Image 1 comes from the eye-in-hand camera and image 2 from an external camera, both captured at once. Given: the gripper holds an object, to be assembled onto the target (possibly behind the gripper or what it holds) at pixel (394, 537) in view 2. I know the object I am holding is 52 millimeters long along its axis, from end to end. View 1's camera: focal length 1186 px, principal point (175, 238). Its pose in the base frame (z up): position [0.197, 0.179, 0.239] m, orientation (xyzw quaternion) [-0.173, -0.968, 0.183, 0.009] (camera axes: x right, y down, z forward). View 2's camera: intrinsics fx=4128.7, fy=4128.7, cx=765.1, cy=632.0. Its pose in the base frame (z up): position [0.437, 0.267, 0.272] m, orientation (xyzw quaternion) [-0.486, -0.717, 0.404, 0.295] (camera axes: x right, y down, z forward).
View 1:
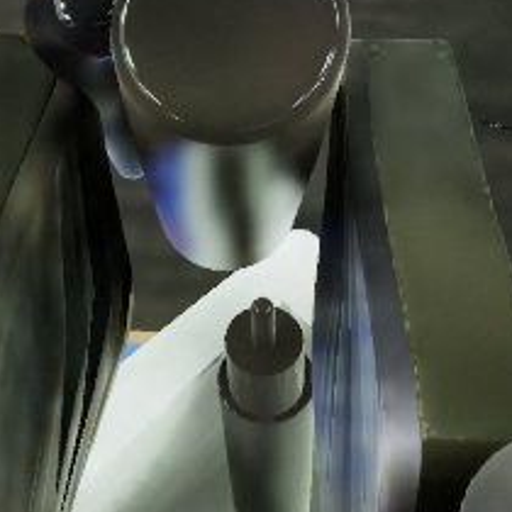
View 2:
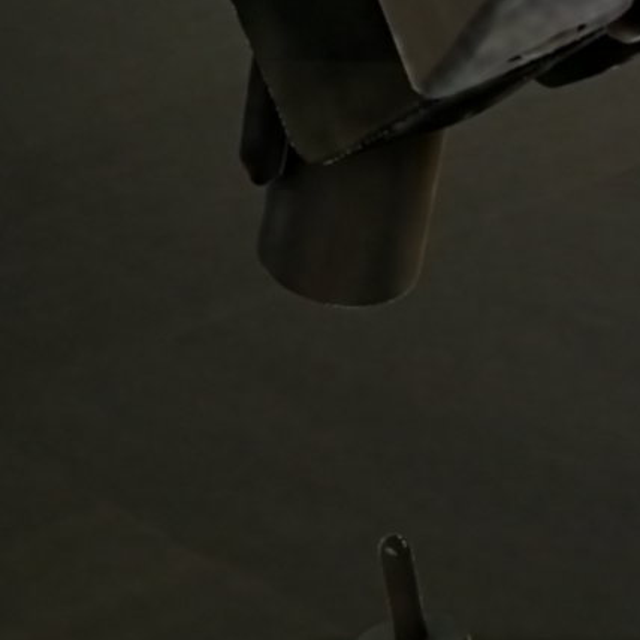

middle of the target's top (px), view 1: (262, 305)
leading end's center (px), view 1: (226, 202)
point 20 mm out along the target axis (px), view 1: (267, 239)
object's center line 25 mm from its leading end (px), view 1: (226, 143)
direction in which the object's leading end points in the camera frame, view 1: [0.04, 0.13, 0.99]
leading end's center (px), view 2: (337, 261)
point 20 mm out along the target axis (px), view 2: (391, 307)
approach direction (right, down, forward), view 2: [-0.03, 0.87, 0.50]
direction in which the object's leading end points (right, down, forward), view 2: [-0.21, 0.76, 0.61]
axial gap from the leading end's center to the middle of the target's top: 24.5 mm
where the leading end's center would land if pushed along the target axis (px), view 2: (343, 546)
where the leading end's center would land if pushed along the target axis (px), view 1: (227, 289)
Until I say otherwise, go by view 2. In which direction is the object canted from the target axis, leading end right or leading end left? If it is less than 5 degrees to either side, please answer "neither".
left
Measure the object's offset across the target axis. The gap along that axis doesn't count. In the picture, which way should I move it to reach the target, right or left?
right
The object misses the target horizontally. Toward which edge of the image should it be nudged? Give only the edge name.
right
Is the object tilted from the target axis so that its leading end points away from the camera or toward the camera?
away
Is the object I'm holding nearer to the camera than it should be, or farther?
It's nearer than it should be.
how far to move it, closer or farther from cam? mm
farther, 1.3 mm
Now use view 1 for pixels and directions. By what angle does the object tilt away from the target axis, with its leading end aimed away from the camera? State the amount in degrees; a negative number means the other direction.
+13
